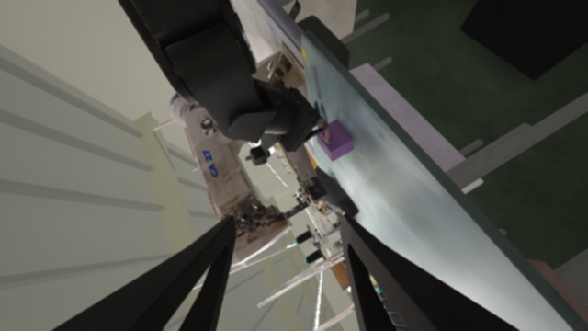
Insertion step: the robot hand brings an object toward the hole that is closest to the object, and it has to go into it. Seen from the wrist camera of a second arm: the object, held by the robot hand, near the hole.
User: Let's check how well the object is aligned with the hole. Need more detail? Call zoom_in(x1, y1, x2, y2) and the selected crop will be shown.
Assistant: zoom_in(280, 60, 380, 160)
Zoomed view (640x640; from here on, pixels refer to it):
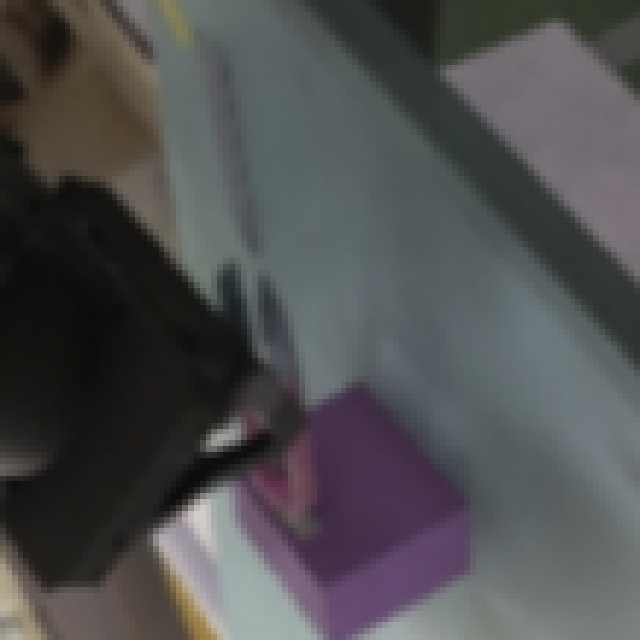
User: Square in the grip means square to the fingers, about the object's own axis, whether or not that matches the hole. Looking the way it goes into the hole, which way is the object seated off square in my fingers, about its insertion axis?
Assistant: Counterclockwise
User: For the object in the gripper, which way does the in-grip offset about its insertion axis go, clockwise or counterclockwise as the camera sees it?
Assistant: counterclockwise
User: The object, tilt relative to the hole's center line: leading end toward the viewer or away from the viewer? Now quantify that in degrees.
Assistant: 0°
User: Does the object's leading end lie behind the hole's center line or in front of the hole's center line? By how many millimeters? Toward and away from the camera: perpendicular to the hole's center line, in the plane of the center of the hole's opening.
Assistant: Can't tell exactly from this view: probably between 6.0 mm in front and 5.0 mm behind. A closer look or another angle would help.
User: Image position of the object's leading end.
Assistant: (285,501)
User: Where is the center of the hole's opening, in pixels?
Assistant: (285,504)
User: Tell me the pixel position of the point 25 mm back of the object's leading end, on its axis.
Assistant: (277,456)
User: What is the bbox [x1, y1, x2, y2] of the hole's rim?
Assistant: [253, 471, 318, 539]
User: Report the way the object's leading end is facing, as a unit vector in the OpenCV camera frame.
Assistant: [0.25, 0.46, 0.85]
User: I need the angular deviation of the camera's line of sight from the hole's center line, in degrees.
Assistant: 36°
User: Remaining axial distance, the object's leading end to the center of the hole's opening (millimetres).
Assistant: Unclear at this size: roughly 0 to 13 mm. A closer look would settle it.
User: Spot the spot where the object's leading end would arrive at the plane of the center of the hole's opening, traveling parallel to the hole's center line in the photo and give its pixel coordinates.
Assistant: (286,503)
